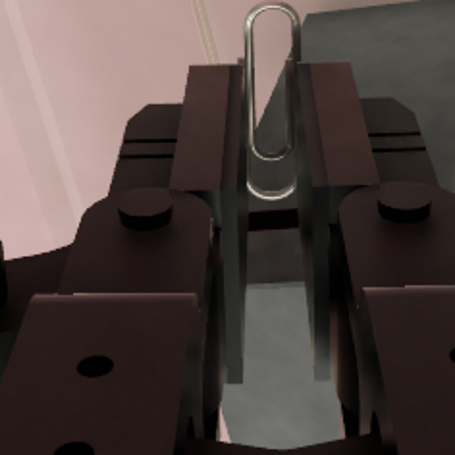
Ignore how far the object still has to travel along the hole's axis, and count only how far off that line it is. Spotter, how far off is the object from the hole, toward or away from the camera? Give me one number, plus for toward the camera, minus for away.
+5 mm
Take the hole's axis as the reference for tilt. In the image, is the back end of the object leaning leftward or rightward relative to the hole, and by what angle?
Rightward, 11°
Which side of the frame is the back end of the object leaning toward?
Right
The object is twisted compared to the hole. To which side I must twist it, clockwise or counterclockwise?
Clockwise
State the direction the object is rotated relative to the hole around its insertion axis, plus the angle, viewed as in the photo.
counterclockwise, 15°
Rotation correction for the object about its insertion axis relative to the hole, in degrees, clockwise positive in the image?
+15
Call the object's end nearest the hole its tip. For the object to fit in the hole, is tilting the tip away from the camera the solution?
No
